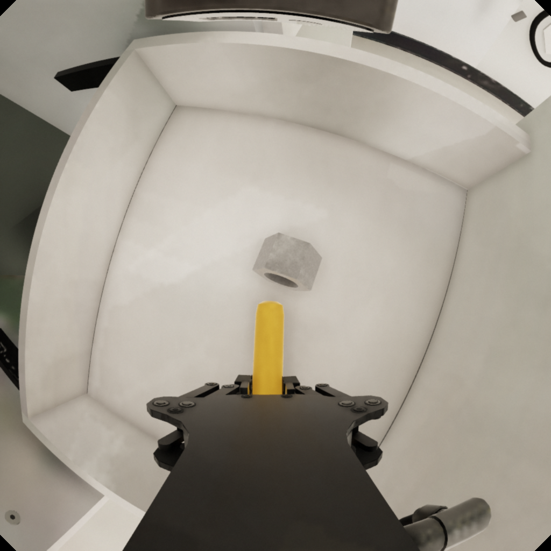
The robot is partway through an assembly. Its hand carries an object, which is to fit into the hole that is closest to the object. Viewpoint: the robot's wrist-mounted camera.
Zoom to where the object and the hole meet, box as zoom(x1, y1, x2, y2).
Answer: zoom(180, 250, 330, 400)
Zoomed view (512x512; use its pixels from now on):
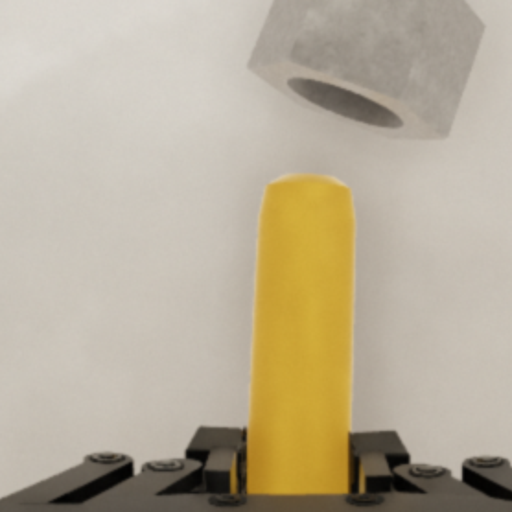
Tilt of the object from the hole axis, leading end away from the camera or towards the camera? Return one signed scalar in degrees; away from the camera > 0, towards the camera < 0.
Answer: 1
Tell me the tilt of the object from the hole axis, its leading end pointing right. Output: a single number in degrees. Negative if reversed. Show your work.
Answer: Leading end at (308, 177)
50 mm back along its center line: (298, 447)
If it were straight, that would be at (211, 428)
The difference has a component of 87.7 px right
At about 5.5 px/mm, that's 87.7 / 5.5 = 15.9 mm
Its rear end leans asin(15.9 / 50) = 19° that way, so its leading end points left
Answer: -19
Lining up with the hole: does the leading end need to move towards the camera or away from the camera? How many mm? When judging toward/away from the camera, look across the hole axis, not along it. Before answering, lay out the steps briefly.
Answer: Leading end at (308, 177), hole at (345, 103)
Gap along the axis ≈ 14.2 mm
Pushed straight in, it lands at (335, 107)
Its miss has a component of 6.5 px away from the camera
Scale that way ≈ 1.12 px/mm
Offset = 6.5 / 1.12 = 5.8 mm
Answer: 5.8 mm towards
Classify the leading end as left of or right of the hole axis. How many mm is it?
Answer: 1.4 mm left
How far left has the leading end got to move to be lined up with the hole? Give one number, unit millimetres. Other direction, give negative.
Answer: -1.4
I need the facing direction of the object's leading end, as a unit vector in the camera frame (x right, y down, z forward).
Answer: [0.03, -0.97, 0.24]
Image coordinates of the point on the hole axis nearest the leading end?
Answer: (317, 176)
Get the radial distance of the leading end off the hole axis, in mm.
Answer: 6.0
